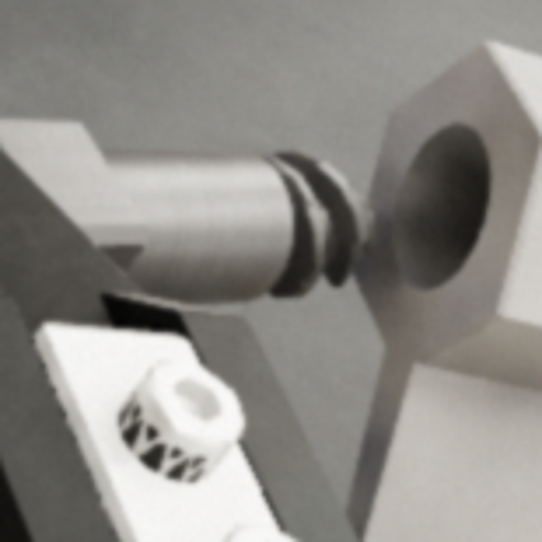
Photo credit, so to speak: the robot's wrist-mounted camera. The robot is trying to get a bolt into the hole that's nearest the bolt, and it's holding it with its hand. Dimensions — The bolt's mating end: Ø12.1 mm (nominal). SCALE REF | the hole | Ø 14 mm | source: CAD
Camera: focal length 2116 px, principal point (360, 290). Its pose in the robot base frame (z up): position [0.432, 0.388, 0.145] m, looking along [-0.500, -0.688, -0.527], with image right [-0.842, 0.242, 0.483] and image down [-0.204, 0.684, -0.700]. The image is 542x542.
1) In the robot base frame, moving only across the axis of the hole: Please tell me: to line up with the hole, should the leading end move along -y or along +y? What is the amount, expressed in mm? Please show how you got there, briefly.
Move down in the image ≈ -3.0 mm, along [0.00, 0.57, -0.82]
Move farther from the camera ≈ -7.3 mm, along [0.00, -0.82, -0.57]
y: -3.0 × 0.57 + -7.3 × -0.82 = 4.3 mm
Answer: 4.3 mm +y

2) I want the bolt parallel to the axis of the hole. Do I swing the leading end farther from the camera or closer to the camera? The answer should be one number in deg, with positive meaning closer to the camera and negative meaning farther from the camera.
21

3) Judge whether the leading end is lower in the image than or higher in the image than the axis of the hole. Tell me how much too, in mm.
3.0 mm lower

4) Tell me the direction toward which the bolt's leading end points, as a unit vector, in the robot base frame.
[-0.92, -0.39, -0.06]

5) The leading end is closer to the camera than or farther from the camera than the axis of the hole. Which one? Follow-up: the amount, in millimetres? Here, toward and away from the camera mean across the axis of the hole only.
7.3 mm farther

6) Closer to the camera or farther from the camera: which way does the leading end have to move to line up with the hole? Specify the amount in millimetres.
7.3 mm closer

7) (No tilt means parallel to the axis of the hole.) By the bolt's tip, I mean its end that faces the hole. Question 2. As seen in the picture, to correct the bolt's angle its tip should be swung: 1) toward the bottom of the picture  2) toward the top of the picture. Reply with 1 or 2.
1

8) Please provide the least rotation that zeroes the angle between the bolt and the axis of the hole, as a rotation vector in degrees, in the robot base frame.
[0, 3, -23]

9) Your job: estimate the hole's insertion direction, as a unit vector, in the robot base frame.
[-1.00, 0.00, 0.00]
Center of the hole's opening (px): (440, 206)
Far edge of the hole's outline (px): (398, 196)
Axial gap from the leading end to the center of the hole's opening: 2.2 mm
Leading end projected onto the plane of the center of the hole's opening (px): (387, 229)
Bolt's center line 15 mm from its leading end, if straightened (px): (209, 182)
